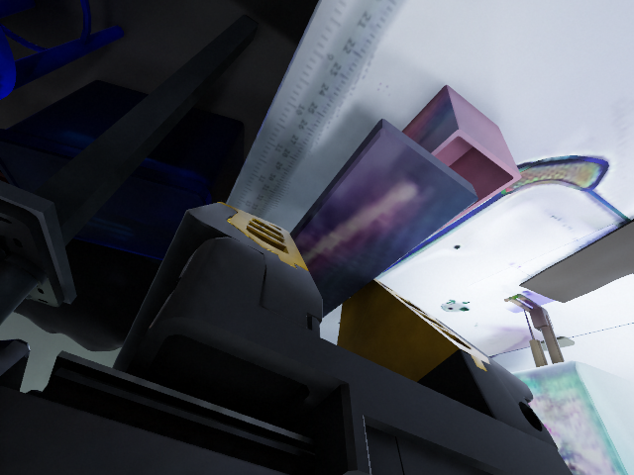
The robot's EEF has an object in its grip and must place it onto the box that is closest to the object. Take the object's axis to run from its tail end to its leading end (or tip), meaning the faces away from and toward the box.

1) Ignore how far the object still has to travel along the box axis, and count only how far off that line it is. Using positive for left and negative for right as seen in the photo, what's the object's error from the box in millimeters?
+25 mm
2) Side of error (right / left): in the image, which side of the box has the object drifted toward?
Left
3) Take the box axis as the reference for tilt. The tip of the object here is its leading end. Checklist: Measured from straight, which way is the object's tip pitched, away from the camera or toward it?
The tip is pitched 8° away from the camera.
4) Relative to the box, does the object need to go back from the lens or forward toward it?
Back from the lens, 11 mm.
